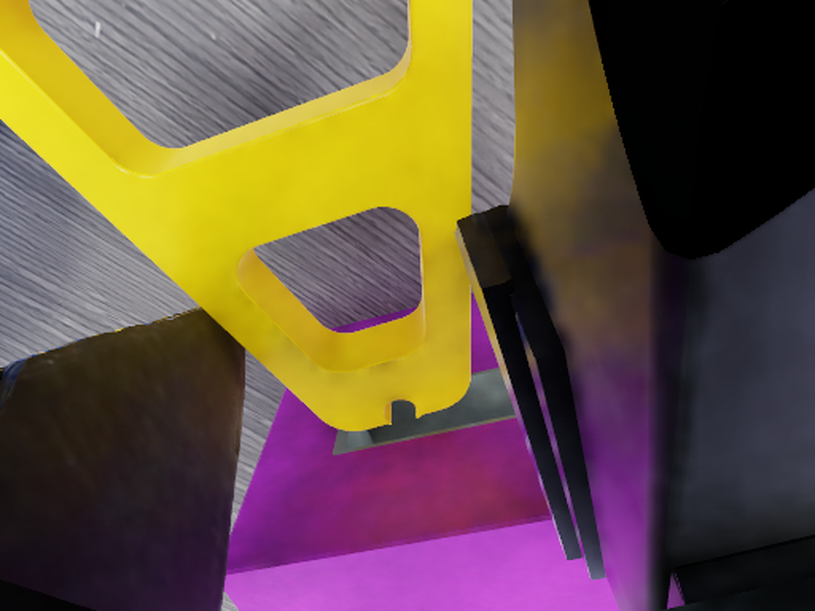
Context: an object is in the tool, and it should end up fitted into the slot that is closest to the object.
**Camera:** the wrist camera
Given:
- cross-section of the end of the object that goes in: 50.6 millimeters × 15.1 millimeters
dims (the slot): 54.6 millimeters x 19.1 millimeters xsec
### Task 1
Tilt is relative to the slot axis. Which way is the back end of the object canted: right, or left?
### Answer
It's canted left.
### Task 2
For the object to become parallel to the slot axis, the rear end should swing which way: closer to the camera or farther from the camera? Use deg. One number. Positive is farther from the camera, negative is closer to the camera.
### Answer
4
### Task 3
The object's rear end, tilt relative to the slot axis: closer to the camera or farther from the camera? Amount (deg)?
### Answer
Closer, 4 deg
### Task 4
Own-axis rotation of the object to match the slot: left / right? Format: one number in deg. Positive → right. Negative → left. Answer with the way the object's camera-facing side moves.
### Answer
-3
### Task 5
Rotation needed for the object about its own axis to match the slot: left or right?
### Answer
Left
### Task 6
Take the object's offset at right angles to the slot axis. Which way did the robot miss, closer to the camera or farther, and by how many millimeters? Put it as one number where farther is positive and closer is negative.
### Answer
-7.8 mm
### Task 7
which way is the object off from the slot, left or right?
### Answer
left
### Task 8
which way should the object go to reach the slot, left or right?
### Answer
right
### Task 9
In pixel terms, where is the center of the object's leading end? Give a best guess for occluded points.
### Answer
(403, 399)
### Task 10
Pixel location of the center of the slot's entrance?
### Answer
(446, 404)
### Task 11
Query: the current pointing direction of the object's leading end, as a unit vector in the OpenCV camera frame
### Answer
[0.32, 0.79, 0.53]
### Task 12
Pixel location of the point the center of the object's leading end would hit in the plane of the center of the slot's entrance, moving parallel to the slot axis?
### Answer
(418, 435)
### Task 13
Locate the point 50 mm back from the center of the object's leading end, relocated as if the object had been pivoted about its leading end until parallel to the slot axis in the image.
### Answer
(327, 212)
